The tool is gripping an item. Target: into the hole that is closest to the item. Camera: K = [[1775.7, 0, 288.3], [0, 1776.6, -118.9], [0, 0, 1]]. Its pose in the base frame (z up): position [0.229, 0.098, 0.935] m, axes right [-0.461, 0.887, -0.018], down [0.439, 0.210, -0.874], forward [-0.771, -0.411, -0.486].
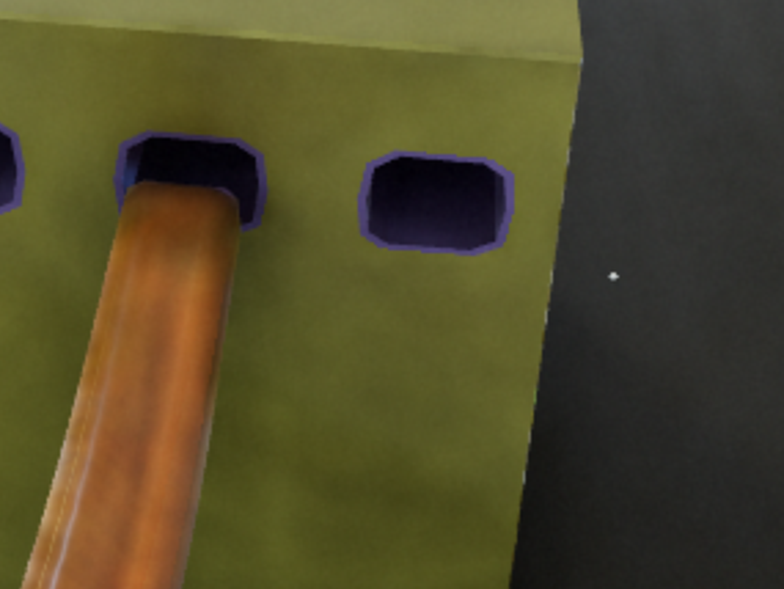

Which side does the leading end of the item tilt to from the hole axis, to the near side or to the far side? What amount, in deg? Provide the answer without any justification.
1° to the near side
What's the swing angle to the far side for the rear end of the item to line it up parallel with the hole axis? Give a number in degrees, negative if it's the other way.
-1
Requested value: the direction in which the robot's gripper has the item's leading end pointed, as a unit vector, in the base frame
[-0.93, -0.37, 0.01]
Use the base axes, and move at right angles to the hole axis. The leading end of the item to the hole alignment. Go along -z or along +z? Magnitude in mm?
2.0 mm +z
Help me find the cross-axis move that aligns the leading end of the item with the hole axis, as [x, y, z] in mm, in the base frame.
[-0.2, 0.5, 2.0]
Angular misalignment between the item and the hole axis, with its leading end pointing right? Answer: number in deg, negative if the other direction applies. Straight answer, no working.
+1
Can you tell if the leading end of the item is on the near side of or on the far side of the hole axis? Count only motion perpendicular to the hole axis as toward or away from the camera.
far side
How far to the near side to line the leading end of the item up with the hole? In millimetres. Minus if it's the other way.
+2.1
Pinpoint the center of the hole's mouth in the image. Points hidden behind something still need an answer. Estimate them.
[190, 184]
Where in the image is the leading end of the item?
[183, 209]
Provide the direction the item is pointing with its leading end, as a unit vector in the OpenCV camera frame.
[0.10, -0.50, 0.86]
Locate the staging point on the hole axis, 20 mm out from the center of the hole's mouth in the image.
[151, 365]
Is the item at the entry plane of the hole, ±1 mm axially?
yes
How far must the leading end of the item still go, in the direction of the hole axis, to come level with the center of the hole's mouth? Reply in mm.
0.6 mm
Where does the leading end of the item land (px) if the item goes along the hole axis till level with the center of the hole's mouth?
[184, 204]
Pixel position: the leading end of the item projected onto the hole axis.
[189, 189]
